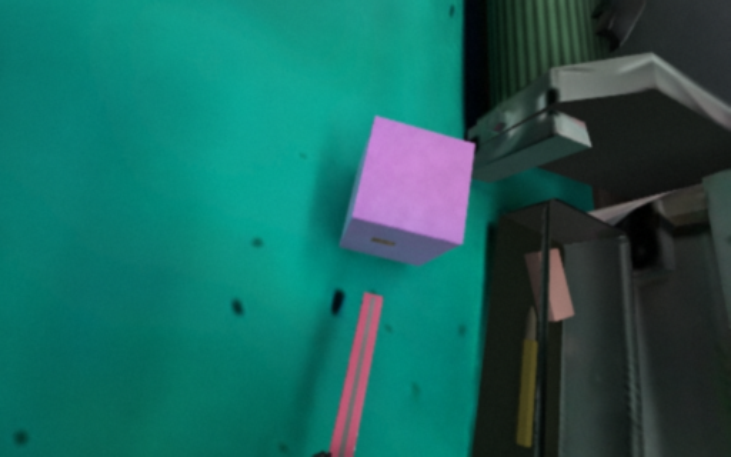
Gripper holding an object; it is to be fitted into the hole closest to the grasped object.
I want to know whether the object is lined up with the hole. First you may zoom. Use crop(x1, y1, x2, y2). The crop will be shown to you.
crop(290, 220, 450, 380)
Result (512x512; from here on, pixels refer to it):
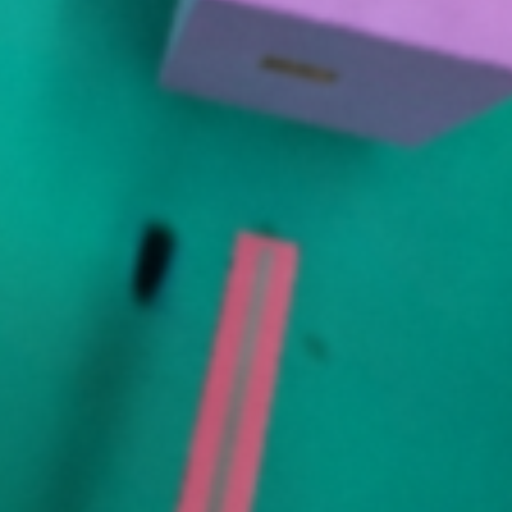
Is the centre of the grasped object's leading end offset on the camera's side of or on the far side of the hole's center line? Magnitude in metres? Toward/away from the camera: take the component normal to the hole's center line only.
Can't tell exactly from this view: somewhere between 0.0030 m to the camera's side and 0.0100 m to the far side. I'd look again from closer, or from another side.
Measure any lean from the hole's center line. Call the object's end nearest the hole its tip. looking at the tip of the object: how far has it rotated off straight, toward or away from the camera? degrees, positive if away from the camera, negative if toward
+13°
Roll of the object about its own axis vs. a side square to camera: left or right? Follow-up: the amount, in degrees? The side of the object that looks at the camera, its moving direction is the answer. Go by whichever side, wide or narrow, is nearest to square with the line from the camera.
Can't tell exactly from this view: probably between 12 degrees left and 22 degrees right. A closer look or another angle would help.
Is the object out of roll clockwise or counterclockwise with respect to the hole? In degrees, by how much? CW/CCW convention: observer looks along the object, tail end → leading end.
Can't tell exactly from this view: somewhere between 12 degrees clockwise and 22 degrees counterclockwise. A closer look or another angle would help.
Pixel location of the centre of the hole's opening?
[298, 69]
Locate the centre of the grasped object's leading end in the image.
[267, 242]
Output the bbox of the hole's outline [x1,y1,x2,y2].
[262, 56, 336, 82]
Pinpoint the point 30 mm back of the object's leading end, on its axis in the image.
[229, 429]
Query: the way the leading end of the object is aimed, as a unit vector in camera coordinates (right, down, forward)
[0.20, -0.84, 0.51]
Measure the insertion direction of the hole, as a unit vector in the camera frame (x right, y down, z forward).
[0.20, -0.93, 0.30]
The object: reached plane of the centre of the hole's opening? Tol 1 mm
No
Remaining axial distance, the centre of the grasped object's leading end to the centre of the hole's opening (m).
0.0300 m
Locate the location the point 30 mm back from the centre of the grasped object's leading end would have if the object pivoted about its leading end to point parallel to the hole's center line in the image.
[230, 433]
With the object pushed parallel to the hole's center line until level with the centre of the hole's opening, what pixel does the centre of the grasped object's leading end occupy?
[301, 69]
